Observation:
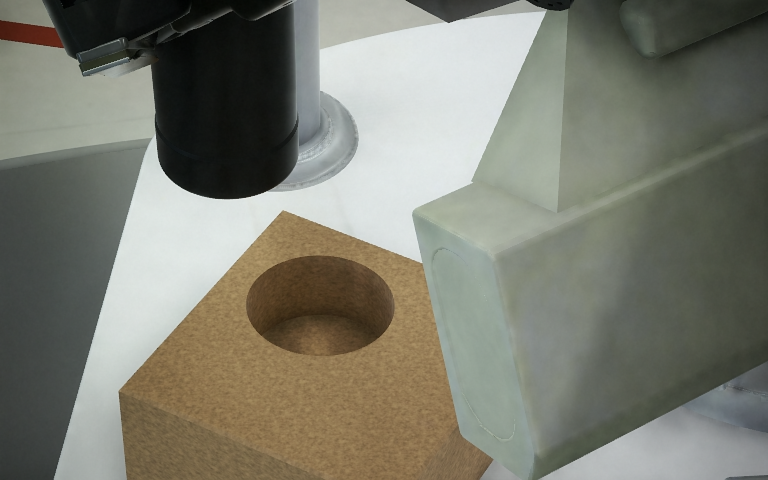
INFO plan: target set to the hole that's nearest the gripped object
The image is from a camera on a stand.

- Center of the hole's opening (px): (320, 304)
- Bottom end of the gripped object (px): (228, 158)
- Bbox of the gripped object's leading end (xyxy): [159, 115, 298, 203]
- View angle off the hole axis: 46.6°
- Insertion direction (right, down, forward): [-0.01, 0.74, 0.67]
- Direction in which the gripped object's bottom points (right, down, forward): [0.00, 0.74, 0.67]
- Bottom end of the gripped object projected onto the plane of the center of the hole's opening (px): (234, 269)
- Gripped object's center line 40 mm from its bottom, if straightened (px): (222, 17)
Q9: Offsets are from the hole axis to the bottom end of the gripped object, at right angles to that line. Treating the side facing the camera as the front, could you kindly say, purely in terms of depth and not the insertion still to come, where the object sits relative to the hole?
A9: Behind it
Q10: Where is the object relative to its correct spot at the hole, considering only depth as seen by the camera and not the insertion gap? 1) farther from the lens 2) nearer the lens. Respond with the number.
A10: 1
